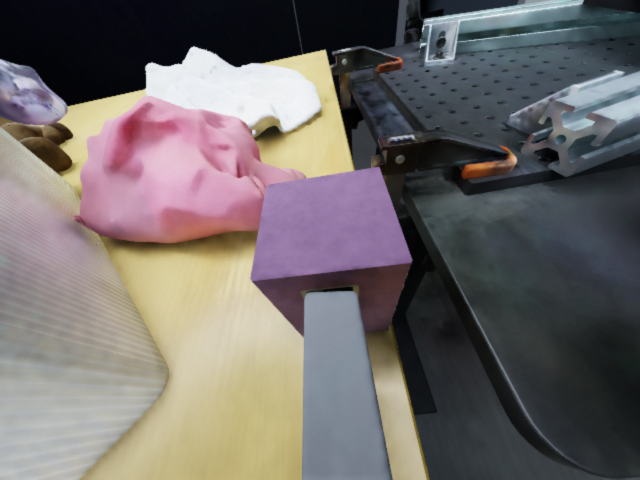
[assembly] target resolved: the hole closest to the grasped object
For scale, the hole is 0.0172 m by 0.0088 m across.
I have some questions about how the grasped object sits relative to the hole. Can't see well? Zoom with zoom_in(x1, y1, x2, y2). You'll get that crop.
zoom_in(210, 130, 560, 480)
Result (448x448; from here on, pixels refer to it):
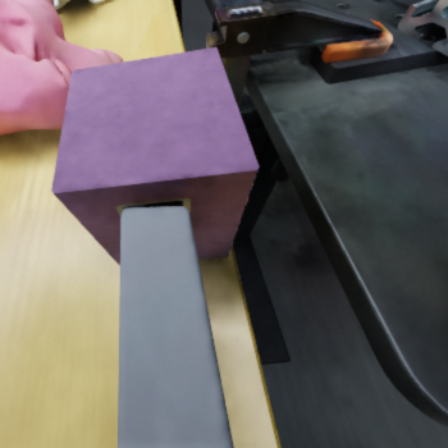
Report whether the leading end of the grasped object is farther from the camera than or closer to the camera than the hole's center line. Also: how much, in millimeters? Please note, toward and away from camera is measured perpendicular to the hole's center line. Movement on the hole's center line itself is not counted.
11.2 mm closer
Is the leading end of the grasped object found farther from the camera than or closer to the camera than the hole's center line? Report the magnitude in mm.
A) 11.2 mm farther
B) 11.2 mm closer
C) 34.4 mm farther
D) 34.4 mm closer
B
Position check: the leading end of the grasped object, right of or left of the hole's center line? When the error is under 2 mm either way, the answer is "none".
none
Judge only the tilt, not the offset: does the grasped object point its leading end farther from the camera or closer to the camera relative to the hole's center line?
Farther
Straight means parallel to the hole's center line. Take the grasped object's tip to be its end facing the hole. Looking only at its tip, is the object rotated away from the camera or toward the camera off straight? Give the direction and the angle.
Away from the camera, 10°
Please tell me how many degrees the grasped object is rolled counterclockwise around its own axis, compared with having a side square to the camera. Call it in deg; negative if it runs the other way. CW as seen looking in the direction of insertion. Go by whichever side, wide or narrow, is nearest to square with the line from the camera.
3
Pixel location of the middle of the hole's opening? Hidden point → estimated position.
x=154, y=209
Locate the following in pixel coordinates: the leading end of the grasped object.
x=154, y=212
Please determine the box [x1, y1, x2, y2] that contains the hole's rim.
[122, 200, 184, 218]
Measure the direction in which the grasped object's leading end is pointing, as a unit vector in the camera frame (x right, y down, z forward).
[-0.03, -0.68, 0.73]
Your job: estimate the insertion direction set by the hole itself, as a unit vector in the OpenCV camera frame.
[-0.04, -0.79, 0.61]
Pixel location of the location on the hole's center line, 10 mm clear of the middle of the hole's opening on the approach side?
x=156, y=244
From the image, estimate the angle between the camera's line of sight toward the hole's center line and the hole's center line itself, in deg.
67
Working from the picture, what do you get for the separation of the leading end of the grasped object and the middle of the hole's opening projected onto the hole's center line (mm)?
5.6
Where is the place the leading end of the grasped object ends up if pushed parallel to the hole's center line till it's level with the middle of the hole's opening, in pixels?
x=152, y=192
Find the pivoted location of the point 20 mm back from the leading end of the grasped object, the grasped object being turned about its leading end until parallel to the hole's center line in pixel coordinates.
x=161, y=306
